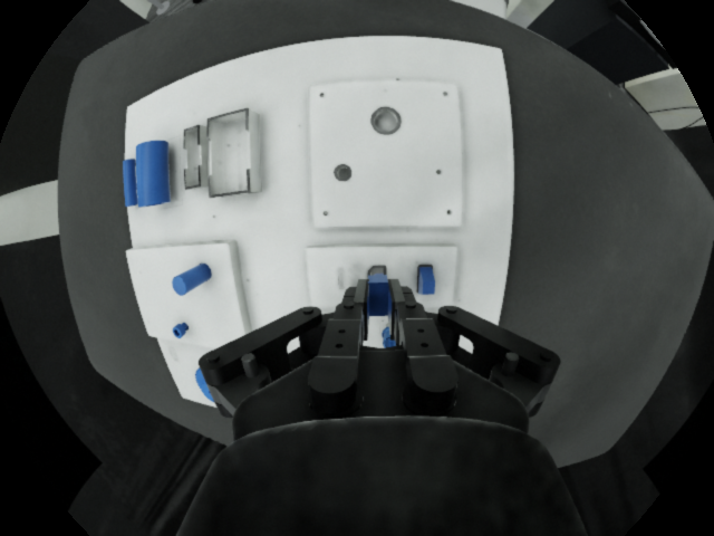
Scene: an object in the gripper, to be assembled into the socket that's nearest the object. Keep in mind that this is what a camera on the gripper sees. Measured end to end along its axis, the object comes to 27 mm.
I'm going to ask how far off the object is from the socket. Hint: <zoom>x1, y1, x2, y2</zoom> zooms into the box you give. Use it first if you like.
<zoom>330, 220, 450, 340</zoom>
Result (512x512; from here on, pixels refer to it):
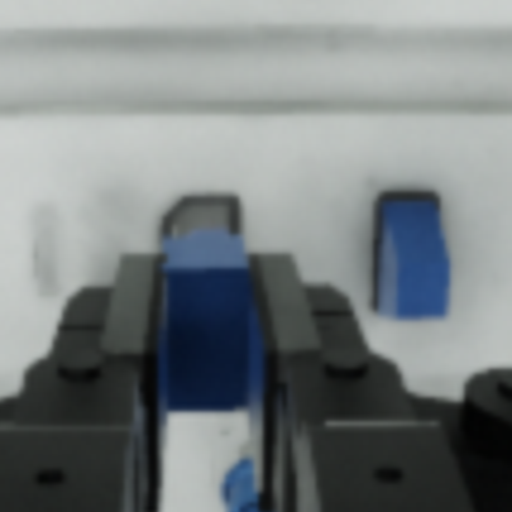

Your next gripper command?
Tilt the object's rear end 3 degrees further from the camera, pivoting on its leading end. Shift the object 0.0025 m further from the camera. Then guide it straight in.

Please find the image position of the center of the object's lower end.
[203, 281]

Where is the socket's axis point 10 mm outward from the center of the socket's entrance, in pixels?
[200, 275]

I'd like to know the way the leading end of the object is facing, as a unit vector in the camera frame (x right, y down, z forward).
[0.06, -0.23, 0.97]

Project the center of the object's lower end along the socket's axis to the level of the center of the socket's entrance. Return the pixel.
[203, 243]
